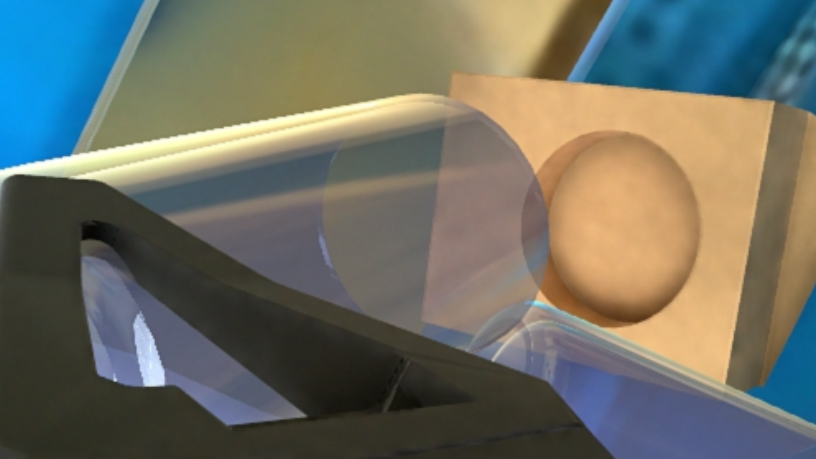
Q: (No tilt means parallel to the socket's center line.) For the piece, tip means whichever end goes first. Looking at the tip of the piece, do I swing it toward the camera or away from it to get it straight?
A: Toward
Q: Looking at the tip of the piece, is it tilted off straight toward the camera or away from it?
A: Away
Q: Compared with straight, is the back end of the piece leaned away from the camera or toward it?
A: Toward the camera
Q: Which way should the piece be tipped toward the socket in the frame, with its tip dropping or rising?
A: dropping
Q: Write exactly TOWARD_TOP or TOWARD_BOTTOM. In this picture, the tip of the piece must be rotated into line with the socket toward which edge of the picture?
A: TOWARD_BOTTOM
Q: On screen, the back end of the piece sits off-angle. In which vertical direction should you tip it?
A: Up
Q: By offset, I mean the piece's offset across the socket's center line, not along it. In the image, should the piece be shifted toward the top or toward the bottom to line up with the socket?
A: Toward the bottom
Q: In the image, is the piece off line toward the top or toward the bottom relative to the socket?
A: Toward the top
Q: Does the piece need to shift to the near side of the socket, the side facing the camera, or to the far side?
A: far
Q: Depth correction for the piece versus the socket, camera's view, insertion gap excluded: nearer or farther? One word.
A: farther
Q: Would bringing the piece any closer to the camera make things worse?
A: Yes
